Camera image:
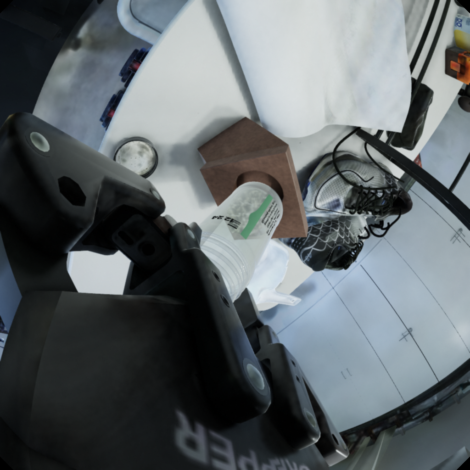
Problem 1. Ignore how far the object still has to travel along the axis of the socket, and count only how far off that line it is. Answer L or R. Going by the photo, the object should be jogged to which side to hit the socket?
L

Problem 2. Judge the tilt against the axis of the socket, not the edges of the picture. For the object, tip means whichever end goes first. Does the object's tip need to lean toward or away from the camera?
It needs to lean toward the camera.

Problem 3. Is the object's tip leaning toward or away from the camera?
It's leaning away from the camera.

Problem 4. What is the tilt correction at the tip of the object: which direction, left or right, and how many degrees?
Left, 7.3°

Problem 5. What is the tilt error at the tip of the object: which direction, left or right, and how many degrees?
Right, 7.3°
